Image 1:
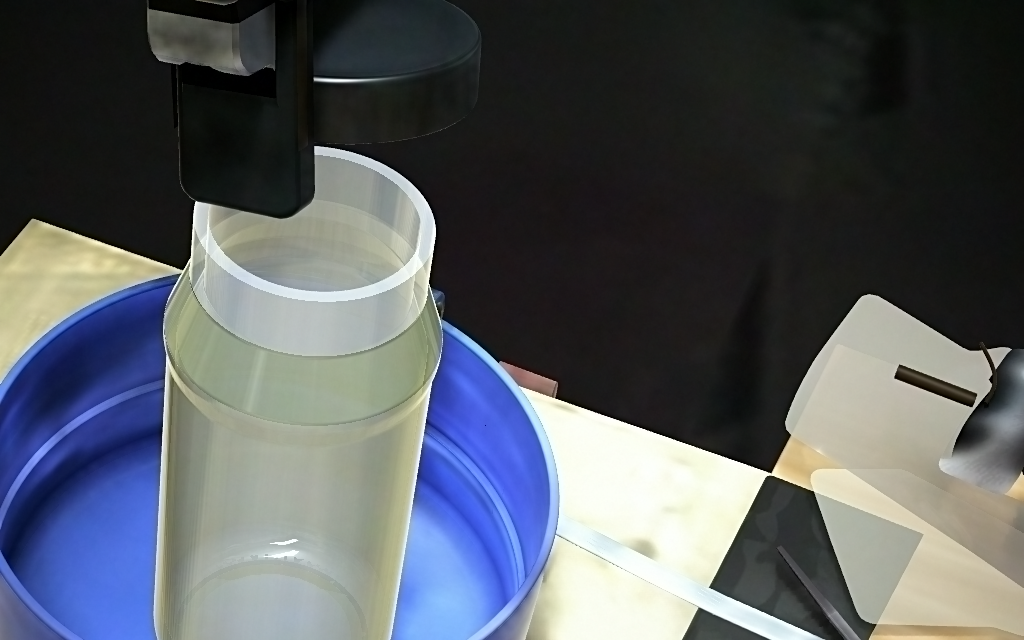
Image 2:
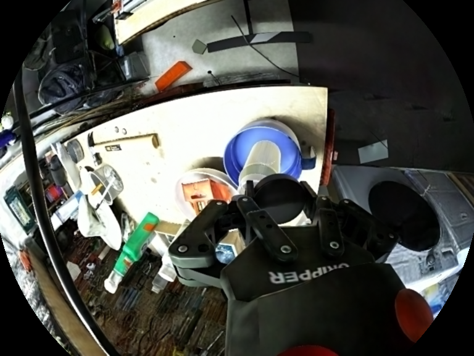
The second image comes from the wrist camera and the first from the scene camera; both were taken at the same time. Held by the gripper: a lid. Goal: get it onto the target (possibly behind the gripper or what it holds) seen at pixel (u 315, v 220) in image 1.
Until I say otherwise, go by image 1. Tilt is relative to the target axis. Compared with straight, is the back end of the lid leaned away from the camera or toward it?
Away from the camera
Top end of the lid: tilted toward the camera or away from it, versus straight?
Away
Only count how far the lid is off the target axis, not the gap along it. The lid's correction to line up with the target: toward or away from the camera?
Toward
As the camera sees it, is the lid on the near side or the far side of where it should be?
the far side
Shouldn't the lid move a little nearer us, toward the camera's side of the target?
Yes
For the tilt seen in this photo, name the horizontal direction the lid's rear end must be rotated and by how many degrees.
Right, 3°
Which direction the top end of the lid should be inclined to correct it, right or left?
It should be inclined to the right.
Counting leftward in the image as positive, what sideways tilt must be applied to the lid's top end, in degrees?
-3°
